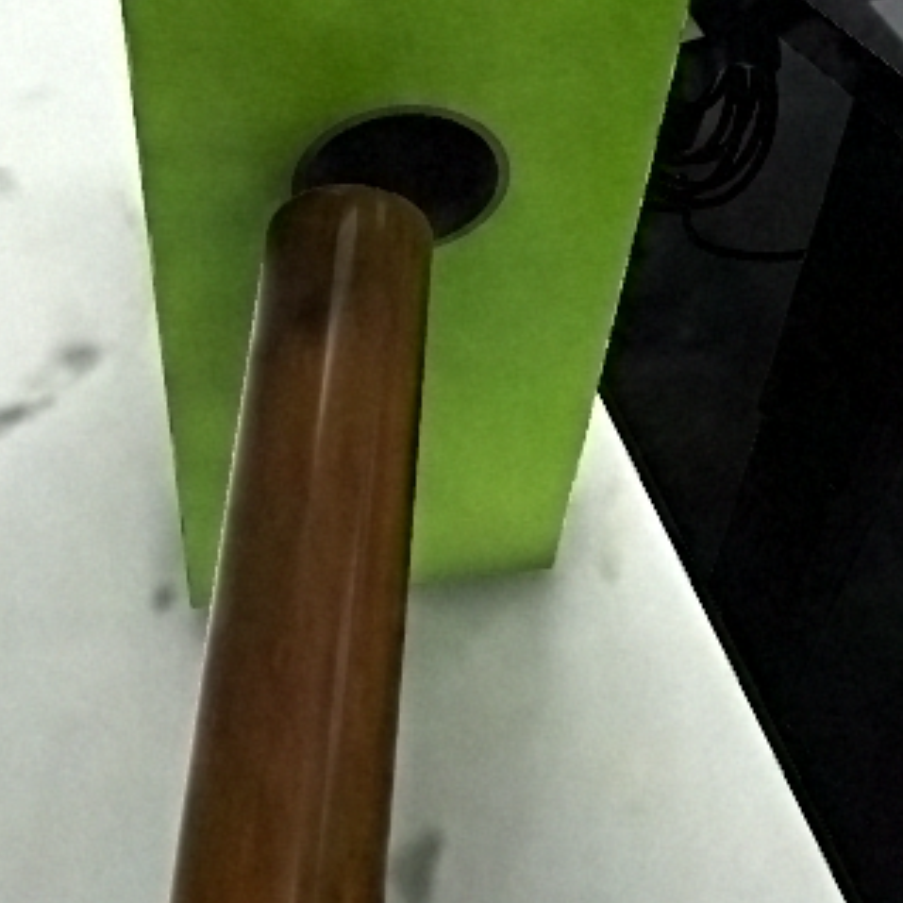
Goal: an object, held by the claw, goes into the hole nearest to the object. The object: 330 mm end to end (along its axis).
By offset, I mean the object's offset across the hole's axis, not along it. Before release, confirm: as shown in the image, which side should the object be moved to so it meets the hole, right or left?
Right

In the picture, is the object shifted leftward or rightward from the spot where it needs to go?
It's shifted leftward.

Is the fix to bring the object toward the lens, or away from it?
Away from the lens, 1.1 mm.

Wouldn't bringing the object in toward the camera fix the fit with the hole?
No

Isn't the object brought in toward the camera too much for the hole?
Yes

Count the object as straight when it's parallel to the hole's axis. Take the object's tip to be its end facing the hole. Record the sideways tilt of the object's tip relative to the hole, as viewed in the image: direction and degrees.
Right, 7°

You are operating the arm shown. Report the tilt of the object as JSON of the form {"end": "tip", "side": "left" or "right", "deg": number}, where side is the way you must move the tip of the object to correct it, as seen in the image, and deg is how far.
{"end": "tip", "side": "left", "deg": 7}

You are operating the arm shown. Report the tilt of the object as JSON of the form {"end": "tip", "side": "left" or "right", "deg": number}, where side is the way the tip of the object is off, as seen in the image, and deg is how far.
{"end": "tip", "side": "right", "deg": 7}

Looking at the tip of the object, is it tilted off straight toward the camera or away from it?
Toward

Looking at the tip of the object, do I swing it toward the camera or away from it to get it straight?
Away

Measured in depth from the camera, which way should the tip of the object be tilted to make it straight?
Away from the camera
